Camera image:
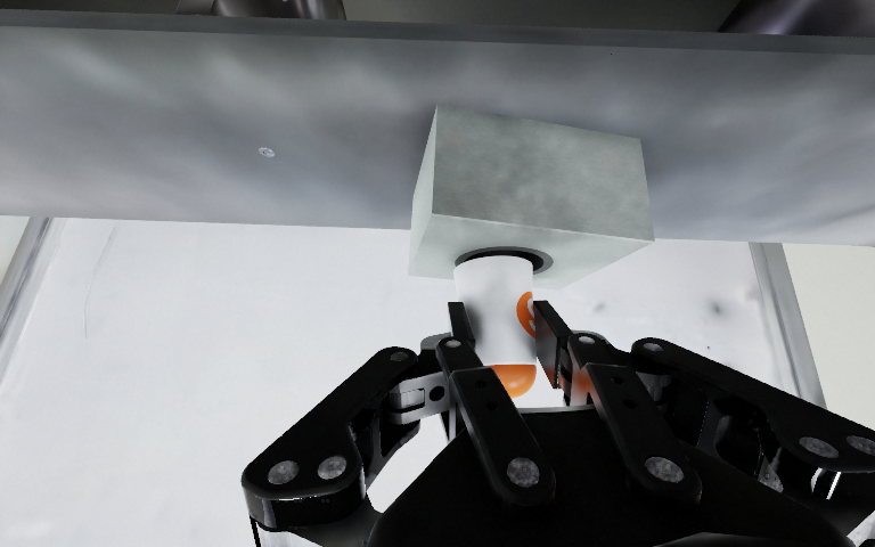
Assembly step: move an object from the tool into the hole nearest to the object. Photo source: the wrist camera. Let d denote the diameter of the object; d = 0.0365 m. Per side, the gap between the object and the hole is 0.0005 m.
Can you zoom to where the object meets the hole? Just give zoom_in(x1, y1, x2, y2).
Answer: zoom_in(400, 200, 590, 390)
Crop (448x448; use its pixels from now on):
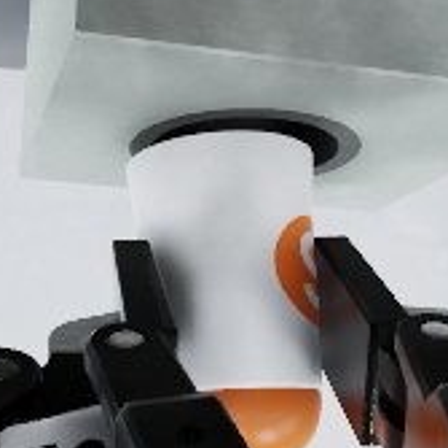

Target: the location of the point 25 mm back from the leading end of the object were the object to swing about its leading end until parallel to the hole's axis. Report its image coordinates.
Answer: (218, 290)

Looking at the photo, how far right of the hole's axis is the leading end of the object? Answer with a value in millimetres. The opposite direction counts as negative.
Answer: -5.0

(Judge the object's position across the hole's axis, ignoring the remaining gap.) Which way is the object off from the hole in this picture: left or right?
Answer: left

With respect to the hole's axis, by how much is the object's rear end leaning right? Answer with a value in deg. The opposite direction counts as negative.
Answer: +4

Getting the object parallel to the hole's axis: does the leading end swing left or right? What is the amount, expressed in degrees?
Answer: 4° right

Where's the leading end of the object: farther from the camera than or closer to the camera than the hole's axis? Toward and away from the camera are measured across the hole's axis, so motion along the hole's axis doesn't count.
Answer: Closer

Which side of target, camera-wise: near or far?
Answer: Near.

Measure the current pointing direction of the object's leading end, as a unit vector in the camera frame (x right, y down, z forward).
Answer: [-0.03, -0.95, 0.32]

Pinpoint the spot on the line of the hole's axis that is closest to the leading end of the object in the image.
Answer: (243, 169)

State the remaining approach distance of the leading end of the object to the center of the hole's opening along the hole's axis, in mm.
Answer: 3.8 mm

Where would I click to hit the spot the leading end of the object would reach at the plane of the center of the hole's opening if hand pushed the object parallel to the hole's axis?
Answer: (217, 146)

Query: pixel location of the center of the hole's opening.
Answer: (242, 151)

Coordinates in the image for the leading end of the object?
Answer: (217, 164)

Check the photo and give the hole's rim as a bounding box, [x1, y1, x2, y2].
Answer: [150, 117, 339, 178]
